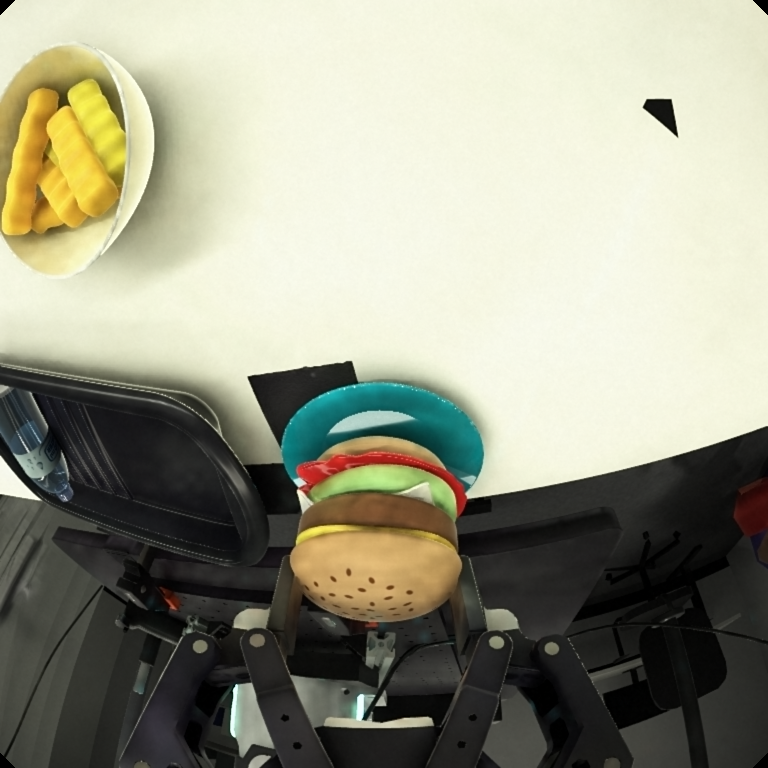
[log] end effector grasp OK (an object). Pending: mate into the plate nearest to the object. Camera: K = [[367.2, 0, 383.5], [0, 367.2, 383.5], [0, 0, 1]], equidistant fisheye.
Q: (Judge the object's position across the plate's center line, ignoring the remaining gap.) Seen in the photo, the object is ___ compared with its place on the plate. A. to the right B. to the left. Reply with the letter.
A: B

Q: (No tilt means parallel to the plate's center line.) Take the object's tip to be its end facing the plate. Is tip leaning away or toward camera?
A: toward

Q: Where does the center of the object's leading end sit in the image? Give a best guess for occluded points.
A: x=379, y=474

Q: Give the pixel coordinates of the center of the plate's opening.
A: x=382, y=465

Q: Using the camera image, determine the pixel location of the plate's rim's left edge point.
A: x=287, y=458

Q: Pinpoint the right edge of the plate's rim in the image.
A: x=476, y=469

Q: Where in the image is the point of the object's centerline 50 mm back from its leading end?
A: x=375, y=572

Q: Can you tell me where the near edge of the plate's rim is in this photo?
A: x=386, y=388

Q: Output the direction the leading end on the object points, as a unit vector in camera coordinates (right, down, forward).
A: [0.03, -0.66, 0.75]

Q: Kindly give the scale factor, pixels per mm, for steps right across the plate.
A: 2.1

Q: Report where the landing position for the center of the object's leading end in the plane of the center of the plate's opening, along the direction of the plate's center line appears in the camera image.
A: x=380, y=466

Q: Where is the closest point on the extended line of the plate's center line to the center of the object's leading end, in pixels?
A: x=381, y=473

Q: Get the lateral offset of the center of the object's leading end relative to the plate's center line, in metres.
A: 0.0013 m
